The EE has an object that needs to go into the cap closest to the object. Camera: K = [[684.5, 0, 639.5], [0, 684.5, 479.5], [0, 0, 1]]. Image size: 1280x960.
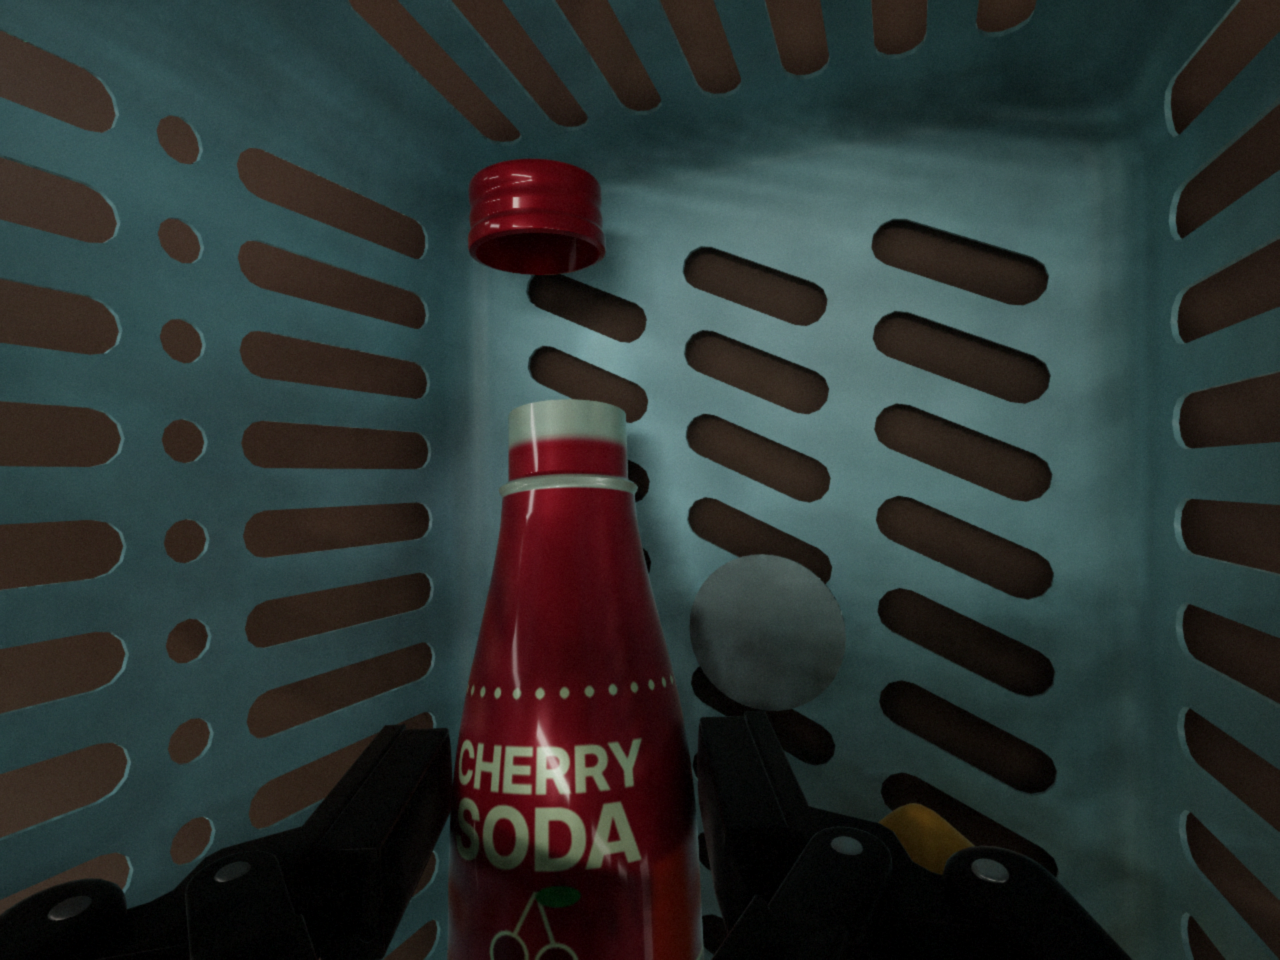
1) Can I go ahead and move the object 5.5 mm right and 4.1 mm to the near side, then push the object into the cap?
Not yet. That move goes the wrong way. Tilt the object's rear end 10.0 degrees to the far side, pivoting on its leading end. Move the object 5.5 mm left and 4.1 mm to the near side. Then push it straight in.
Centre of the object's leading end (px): [567, 416]
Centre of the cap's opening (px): [538, 255]
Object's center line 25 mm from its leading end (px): [569, 517]
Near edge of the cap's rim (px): [536, 232]
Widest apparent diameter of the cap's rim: 124 px
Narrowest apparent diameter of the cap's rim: 42 px
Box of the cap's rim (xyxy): [475, 232, 599, 274]
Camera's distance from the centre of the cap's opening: 17.4 cm
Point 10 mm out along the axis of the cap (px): [540, 296]
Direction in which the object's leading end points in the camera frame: [-0.04, -0.98, 0.18]
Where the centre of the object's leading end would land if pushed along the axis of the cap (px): [561, 260]
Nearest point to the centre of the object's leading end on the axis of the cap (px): [544, 415]
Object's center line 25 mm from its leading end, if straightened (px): [571, 518]
